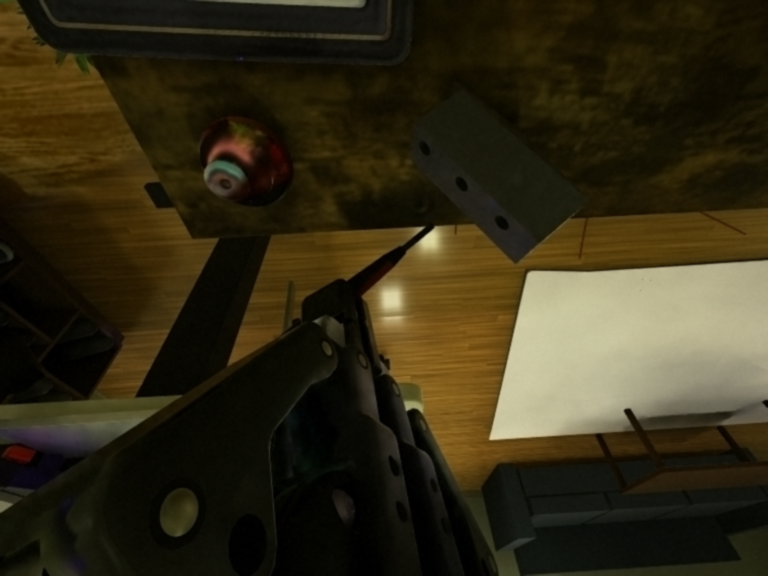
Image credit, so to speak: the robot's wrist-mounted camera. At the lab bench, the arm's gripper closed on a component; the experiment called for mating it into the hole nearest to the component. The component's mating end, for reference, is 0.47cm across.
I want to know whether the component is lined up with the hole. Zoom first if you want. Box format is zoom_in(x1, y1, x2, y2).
zoom_in(360, 150, 510, 300)
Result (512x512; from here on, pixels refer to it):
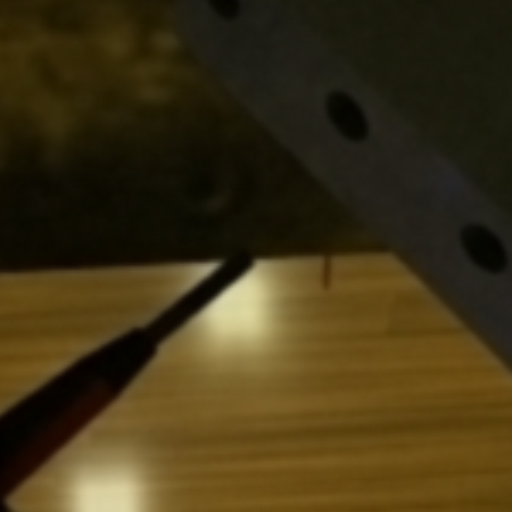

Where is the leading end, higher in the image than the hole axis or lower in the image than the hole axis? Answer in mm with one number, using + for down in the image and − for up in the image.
6

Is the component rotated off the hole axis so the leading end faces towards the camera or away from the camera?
Towards

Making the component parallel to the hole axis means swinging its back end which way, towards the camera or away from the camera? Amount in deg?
Towards, 7°
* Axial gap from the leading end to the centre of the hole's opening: 20 mm
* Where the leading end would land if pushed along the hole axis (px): x=367, y=163
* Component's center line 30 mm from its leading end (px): x=62, y=410
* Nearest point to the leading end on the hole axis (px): x=223, y=211
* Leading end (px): x=247, y=257

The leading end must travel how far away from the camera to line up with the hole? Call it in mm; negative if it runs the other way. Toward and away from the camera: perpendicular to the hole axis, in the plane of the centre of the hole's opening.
-3

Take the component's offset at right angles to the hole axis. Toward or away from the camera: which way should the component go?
Toward the camera
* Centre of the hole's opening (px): x=346, y=116
